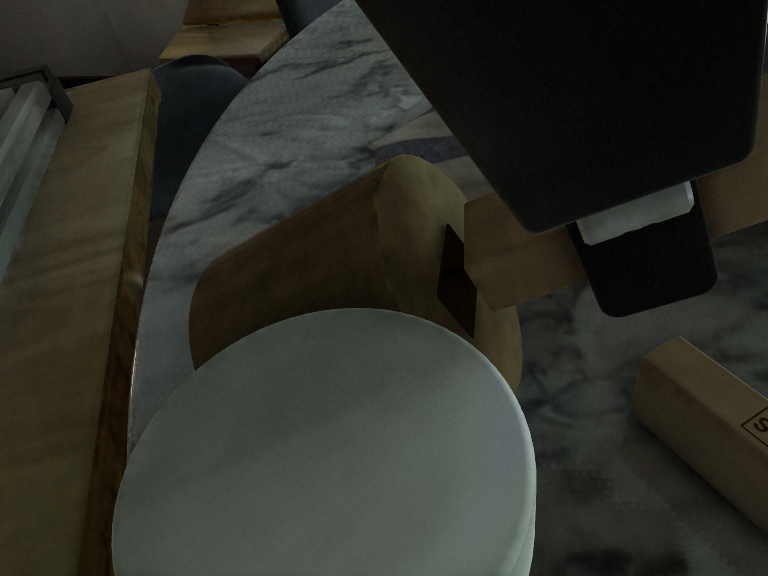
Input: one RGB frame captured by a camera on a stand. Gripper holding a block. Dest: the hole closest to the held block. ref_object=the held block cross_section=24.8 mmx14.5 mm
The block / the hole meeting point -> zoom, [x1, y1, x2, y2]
[360, 140, 640, 420]
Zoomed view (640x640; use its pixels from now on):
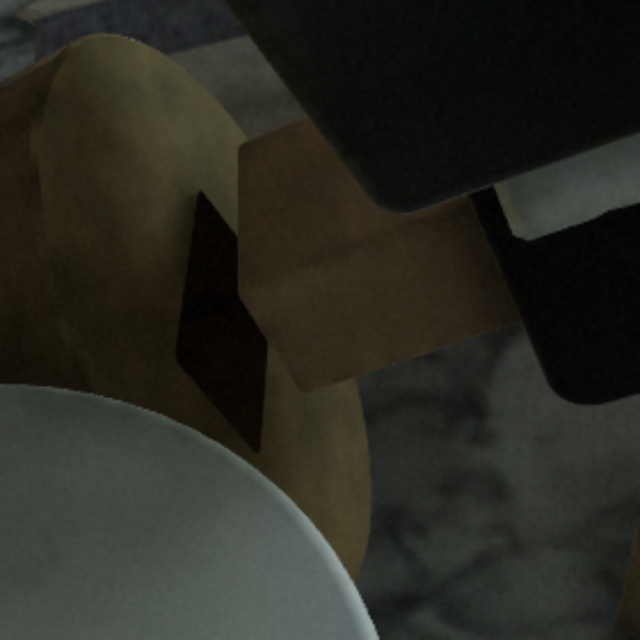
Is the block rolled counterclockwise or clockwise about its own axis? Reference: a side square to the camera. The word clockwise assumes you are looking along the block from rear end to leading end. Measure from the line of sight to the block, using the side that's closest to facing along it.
Counterclockwise
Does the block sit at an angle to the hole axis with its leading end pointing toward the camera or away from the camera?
Toward
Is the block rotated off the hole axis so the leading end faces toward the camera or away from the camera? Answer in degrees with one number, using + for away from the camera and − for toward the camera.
-7
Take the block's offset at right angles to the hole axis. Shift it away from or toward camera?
Toward
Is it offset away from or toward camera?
Away
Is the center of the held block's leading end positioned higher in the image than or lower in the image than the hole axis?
Higher
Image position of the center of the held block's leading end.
(266, 265)
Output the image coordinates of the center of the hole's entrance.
(228, 317)
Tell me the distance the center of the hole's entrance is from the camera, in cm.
13.4 cm
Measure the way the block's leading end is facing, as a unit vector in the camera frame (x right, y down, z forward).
[-0.85, 0.33, 0.41]
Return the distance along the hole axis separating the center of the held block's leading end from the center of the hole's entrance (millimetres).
5.2 mm
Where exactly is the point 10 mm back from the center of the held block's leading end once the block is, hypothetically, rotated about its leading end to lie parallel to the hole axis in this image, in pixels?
(358, 228)
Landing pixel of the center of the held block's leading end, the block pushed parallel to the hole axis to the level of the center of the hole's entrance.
(221, 284)
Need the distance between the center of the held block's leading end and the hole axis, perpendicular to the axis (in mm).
3.6 mm
